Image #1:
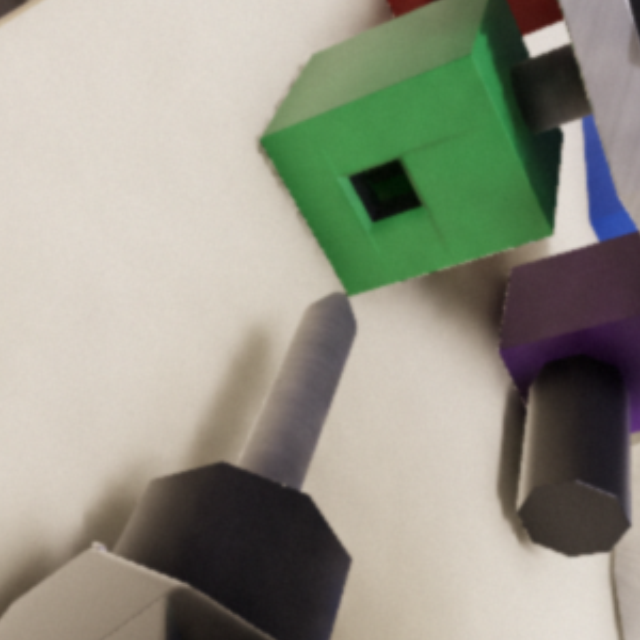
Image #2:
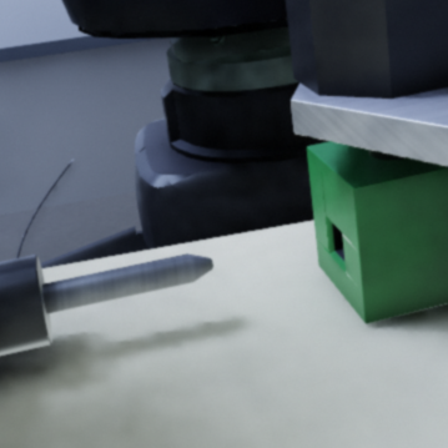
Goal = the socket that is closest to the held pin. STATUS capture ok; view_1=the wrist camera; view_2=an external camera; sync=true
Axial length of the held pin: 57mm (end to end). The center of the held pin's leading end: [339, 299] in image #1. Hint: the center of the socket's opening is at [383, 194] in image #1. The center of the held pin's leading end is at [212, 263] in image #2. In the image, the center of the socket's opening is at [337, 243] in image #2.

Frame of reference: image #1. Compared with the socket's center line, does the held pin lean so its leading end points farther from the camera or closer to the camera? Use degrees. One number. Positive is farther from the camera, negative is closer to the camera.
1
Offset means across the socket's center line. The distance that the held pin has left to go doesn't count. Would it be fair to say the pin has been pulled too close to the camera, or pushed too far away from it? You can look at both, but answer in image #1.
pulled
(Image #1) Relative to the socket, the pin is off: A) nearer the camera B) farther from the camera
A
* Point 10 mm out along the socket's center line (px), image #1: [365, 241]
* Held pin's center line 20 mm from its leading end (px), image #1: [279, 449]
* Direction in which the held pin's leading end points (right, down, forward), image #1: [0.25, -0.55, 0.80]
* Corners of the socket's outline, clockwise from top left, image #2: [329, 220], [341, 234], [345, 267], [332, 252]
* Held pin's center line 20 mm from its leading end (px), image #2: [99, 287]
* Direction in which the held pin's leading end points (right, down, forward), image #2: [0.97, -0.17, 0.14]
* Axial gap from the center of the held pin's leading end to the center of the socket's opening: 22.4 mm
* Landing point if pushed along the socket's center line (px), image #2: [333, 236]
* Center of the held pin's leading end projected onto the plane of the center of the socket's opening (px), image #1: [385, 181]
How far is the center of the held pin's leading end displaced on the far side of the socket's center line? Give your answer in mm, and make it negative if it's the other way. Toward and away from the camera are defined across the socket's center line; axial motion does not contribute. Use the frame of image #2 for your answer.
0.7
